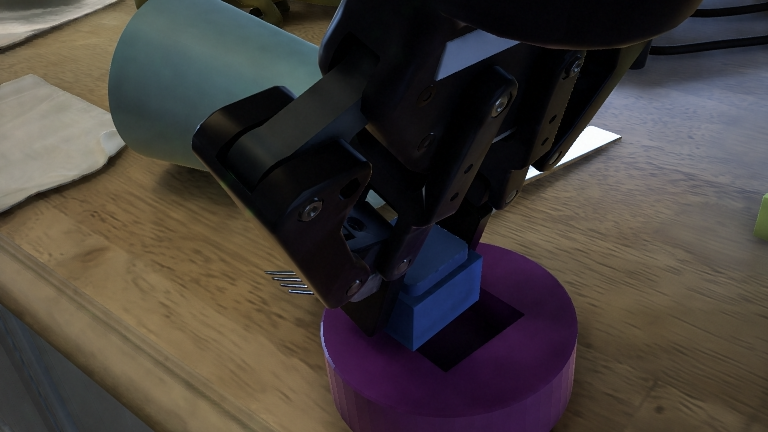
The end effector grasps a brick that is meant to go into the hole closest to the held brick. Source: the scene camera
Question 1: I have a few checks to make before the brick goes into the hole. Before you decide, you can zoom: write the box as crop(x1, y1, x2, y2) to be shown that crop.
crop(190, 12, 610, 432)
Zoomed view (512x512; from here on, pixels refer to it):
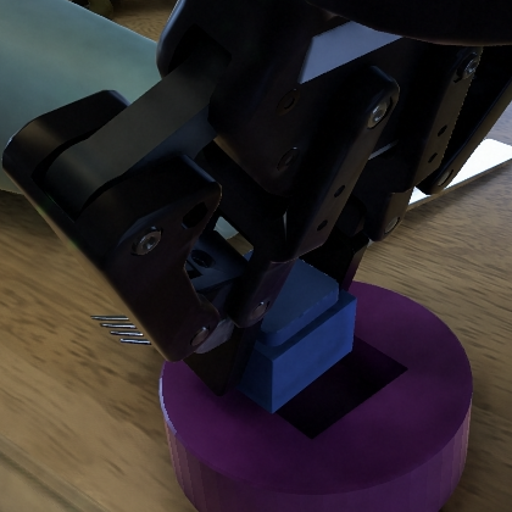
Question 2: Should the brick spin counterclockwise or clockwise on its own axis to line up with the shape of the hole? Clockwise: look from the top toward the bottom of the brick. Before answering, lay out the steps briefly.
Across its bottom, its midline runs from [227, 322] to [314, 381]
Matched to the hole, that would run from [230, 320] to [310, 384]
So it's rolled about 5° counterclockwise
Final answer: clockwise
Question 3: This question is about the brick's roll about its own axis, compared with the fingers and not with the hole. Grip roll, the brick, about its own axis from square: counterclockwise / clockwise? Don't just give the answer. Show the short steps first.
Across its bottom, its midline runs from [227, 322] to [314, 381]
Square in the fingers, that would run from [228, 321] to [312, 382]
So it's rolled about 2° counterclockwise
Final answer: counterclockwise
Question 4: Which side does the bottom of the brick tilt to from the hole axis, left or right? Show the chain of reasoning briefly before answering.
Bottom at [269, 350]
10 mm back along its center line: [269, 324]
If it were straight, that would be at [266, 322]
The difference has a component of 2.6 px right
At about 3.77 px/mm, that's 2.6 / 3.77 = 0.7 mm
Its top leans asin(0.7 / 10) = 4° that way, so its bottom points left
Final answer: left
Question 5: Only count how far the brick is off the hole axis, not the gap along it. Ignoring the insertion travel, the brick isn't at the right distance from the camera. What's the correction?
Bring it closer to the camera.
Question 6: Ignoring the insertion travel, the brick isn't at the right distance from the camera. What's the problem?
It's too far from the camera.
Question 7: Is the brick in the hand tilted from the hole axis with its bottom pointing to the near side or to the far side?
far side
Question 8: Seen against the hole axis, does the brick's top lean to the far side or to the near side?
near side
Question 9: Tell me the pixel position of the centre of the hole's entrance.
[312, 369]
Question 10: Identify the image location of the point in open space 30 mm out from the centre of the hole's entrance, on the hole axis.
[308, 281]
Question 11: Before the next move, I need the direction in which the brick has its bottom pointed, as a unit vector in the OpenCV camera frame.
[0.02, 0.78, 0.63]
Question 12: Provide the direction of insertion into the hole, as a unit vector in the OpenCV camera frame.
[0.09, 0.82, 0.57]
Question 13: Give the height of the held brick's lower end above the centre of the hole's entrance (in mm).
4.4 mm
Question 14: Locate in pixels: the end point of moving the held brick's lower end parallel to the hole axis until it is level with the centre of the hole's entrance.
[270, 362]
